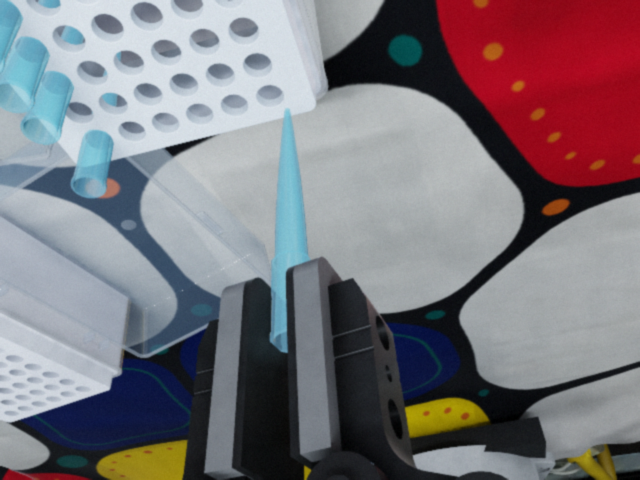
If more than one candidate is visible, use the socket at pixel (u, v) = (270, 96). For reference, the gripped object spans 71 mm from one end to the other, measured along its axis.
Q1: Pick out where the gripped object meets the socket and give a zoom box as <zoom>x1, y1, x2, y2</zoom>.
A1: <zoom>190, 50, 370, 230</zoom>
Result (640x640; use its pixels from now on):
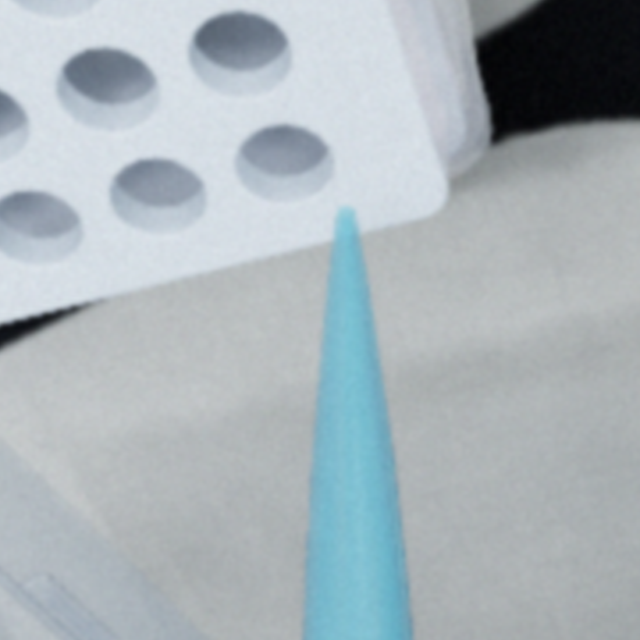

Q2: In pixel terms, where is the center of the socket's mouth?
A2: (284, 166)

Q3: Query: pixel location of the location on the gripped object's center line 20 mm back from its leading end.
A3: (351, 392)

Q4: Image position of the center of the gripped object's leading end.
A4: (345, 214)

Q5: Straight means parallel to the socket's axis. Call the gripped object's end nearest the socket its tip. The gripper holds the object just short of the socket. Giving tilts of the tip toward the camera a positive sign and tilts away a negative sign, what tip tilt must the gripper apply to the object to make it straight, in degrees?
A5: +2°

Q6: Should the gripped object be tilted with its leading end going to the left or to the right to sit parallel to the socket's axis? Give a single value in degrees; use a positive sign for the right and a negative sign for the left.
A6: -1

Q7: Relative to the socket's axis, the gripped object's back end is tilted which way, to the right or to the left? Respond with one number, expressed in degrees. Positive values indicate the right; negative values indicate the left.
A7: -1

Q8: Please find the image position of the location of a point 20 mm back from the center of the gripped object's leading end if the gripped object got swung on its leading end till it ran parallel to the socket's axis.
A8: (355, 398)

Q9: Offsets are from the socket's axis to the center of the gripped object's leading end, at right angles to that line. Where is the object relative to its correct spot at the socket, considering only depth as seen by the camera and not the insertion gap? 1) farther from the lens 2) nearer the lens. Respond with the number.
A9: 2

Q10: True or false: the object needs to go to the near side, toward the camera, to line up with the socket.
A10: False

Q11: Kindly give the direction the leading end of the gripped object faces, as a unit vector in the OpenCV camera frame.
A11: [-0.05, -0.77, 0.64]

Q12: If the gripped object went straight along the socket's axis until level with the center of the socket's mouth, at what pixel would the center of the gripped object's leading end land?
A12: (342, 143)
